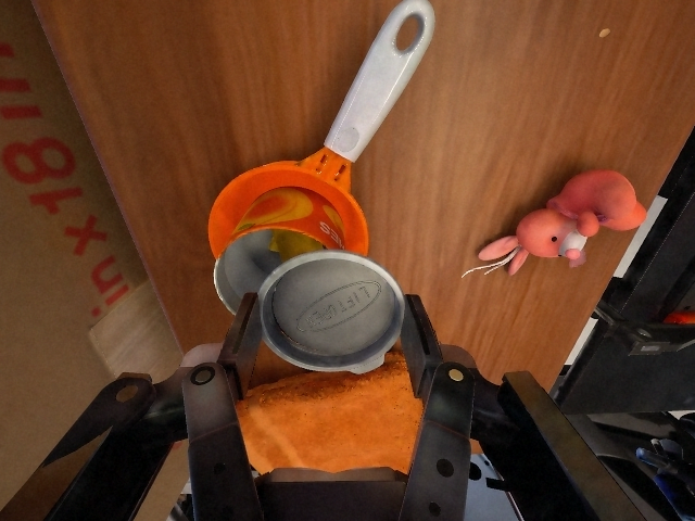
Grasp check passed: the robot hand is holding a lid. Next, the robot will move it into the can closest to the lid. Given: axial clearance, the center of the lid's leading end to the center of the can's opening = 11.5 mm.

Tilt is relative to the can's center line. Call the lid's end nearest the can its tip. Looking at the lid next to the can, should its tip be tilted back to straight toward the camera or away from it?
Its tip should be tilted back toward the camera.
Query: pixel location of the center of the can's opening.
(281, 285)
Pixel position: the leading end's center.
(331, 306)
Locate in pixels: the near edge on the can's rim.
(286, 229)
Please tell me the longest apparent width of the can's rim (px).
129 px
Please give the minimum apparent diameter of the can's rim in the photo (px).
102 px
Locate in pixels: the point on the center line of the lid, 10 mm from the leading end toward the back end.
(331, 319)
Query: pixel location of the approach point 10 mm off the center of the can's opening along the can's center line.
(278, 299)
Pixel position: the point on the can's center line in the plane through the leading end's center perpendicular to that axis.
(278, 301)
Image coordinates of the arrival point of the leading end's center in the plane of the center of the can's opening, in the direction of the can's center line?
(332, 290)
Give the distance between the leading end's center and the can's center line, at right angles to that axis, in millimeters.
24.6 mm
